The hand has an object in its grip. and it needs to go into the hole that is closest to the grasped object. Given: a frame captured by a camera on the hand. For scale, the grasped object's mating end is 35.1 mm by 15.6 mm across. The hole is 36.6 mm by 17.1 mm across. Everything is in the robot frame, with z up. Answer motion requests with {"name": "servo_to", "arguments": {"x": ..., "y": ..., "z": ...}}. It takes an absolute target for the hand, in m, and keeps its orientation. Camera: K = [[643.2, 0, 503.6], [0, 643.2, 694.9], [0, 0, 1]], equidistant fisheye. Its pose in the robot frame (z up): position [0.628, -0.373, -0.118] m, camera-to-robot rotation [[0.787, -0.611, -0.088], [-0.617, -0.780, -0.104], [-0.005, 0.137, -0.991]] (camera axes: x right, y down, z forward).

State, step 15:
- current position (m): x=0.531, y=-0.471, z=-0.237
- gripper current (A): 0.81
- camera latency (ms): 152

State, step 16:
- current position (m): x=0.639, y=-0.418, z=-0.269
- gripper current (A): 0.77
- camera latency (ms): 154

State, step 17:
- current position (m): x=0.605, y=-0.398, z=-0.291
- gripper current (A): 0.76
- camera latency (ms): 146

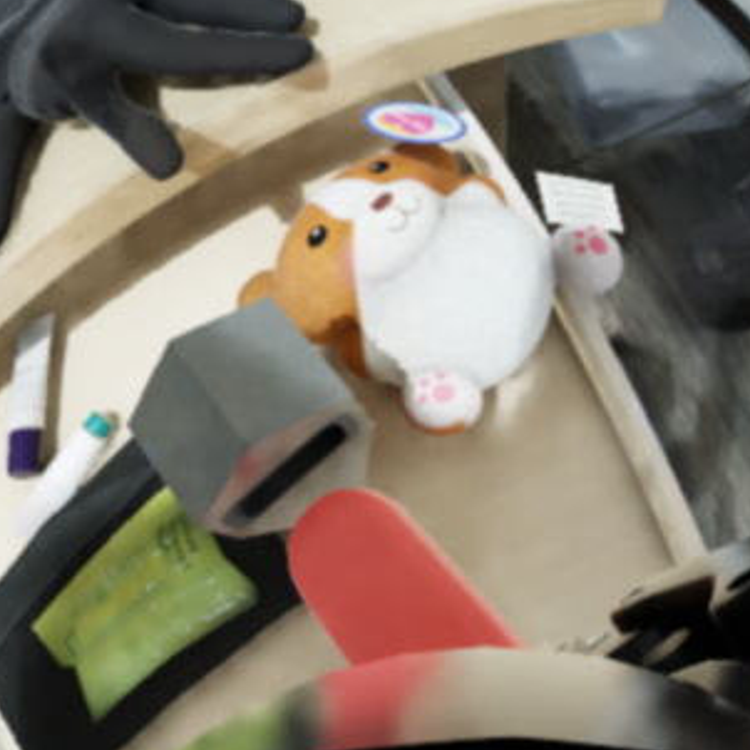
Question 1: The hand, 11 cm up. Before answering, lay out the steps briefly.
Now at x=0.605, y=-0.398, z=-0.291
Move by x=0.000, y=0.000, z=0.110
x: 0.605 + 0.000 = 0.605
y: -0.398 + 0.000 = -0.398
z: -0.291 + 0.110 = -0.181
Final answer: {"name": "servo_to", "arguments": {"x": 0.605, "y": -0.398, "z": -0.181}}
